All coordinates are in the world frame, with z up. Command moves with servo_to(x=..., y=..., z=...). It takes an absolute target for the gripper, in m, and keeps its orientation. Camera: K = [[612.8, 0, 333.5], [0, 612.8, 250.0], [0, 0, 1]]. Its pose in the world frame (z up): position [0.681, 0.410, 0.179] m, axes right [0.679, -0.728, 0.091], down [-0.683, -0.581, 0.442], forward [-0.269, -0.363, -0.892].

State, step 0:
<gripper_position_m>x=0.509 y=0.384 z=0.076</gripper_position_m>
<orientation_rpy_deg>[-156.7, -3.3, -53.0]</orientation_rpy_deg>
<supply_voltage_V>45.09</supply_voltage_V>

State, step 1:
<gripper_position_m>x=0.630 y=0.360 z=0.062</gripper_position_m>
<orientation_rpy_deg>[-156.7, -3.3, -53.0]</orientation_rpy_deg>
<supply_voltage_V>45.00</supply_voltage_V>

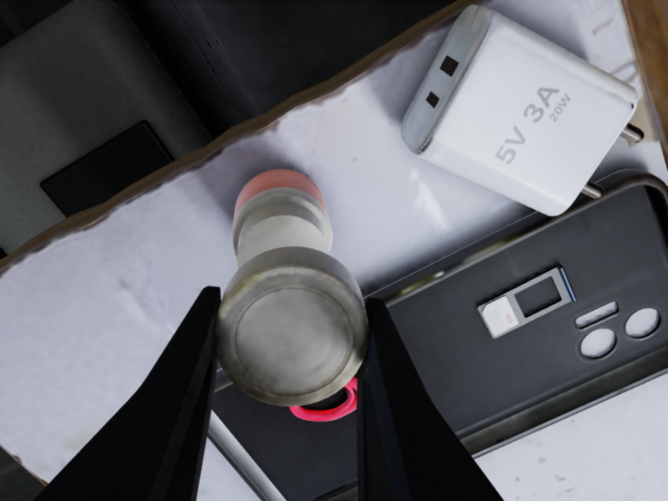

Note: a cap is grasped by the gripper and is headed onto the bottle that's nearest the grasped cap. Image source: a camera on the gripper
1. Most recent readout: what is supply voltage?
45.00 V
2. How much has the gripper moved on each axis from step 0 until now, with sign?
x=0.121 y=-0.024 z=-0.014
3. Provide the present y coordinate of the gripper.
0.360
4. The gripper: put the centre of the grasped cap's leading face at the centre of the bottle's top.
servo_to(x=0.628, y=0.360, z=0.033)
